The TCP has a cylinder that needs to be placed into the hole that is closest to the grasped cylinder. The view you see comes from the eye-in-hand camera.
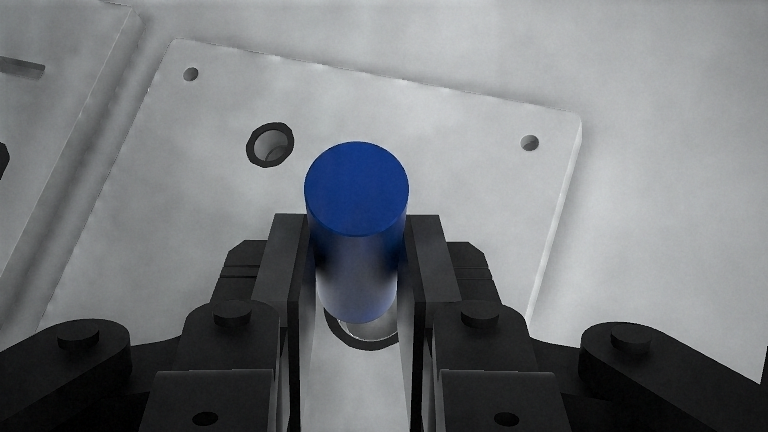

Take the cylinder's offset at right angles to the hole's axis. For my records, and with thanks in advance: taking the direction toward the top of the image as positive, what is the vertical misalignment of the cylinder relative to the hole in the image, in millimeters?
-2 mm

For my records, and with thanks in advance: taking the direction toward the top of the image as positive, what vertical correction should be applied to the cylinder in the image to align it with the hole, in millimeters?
+2 mm

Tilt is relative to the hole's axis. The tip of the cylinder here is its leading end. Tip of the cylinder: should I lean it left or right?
Right.

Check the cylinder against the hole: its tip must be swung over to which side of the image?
Right
